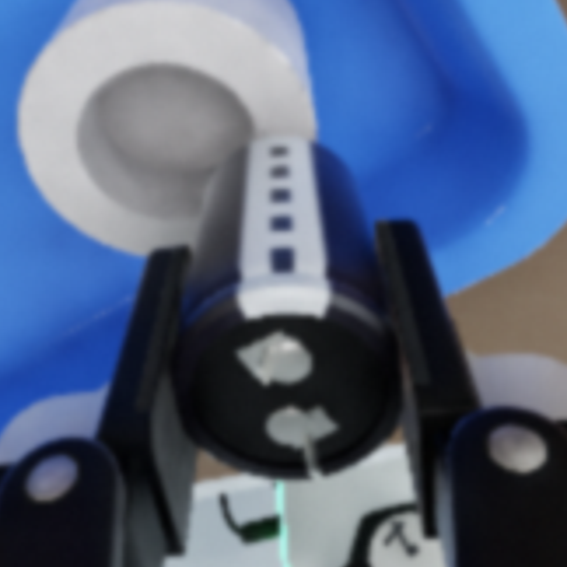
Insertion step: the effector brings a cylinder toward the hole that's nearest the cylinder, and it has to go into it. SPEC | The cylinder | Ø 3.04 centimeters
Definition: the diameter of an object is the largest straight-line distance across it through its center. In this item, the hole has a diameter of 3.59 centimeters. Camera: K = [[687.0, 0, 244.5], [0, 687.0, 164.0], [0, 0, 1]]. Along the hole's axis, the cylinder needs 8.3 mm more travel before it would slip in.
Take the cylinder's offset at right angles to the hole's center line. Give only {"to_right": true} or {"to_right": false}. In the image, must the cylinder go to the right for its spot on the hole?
{"to_right": false}
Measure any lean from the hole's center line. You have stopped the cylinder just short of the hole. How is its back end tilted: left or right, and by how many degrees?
Left, 2°
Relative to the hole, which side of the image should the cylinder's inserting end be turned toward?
Left
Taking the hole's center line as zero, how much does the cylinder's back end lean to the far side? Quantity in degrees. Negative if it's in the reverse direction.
-9
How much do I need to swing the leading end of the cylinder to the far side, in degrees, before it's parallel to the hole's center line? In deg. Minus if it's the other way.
-9
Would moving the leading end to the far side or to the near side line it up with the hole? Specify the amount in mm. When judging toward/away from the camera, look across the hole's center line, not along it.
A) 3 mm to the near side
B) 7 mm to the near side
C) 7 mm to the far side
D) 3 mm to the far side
B
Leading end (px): [282, 207]
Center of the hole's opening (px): [167, 146]
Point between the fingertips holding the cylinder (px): [287, 283]
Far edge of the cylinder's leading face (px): [274, 275]
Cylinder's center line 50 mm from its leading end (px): [288, 384]
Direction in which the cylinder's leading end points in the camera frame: [0.04, -0.39, 0.92]
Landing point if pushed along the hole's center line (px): [281, 184]
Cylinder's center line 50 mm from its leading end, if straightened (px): [293, 430]
